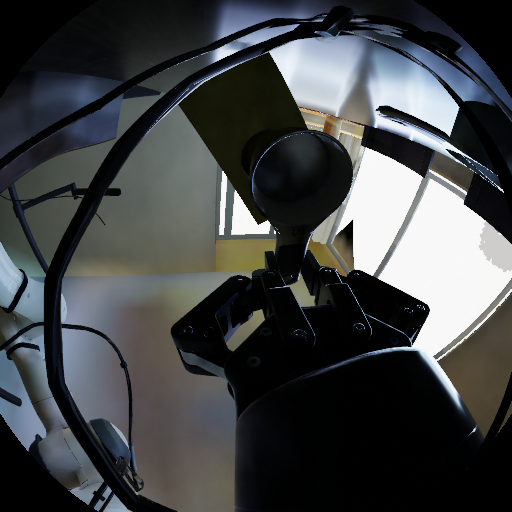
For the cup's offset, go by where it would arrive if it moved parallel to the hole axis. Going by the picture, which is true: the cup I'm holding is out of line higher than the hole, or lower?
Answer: higher
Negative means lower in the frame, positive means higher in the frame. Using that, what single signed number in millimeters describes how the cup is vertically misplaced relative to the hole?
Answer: +12.1 mm
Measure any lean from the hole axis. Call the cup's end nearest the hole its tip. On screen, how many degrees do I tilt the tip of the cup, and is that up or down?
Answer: 5°, down
